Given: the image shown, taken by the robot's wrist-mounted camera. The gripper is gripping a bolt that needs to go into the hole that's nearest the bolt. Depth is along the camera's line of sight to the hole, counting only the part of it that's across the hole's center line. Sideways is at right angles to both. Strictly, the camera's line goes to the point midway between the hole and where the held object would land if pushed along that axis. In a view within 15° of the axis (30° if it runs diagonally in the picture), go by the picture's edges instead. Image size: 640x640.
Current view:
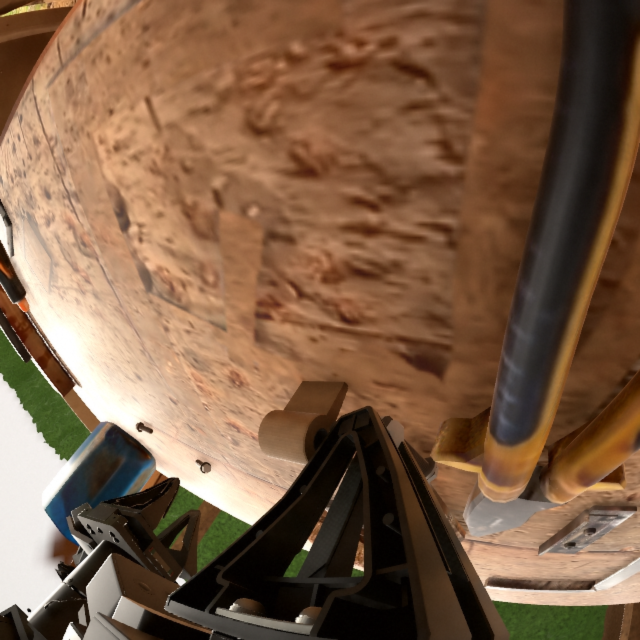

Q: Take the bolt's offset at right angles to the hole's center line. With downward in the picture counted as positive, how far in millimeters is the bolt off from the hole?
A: -4.6 mm
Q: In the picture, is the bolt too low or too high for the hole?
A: It's too high in the picture.
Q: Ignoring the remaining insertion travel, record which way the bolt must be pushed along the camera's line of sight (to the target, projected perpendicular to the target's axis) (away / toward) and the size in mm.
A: Toward, 6.8 mm
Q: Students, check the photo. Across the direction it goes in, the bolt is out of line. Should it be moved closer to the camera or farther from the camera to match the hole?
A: Closer
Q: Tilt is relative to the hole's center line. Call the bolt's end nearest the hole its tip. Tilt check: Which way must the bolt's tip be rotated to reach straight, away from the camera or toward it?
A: The tip must be rotated 5° toward the camera.
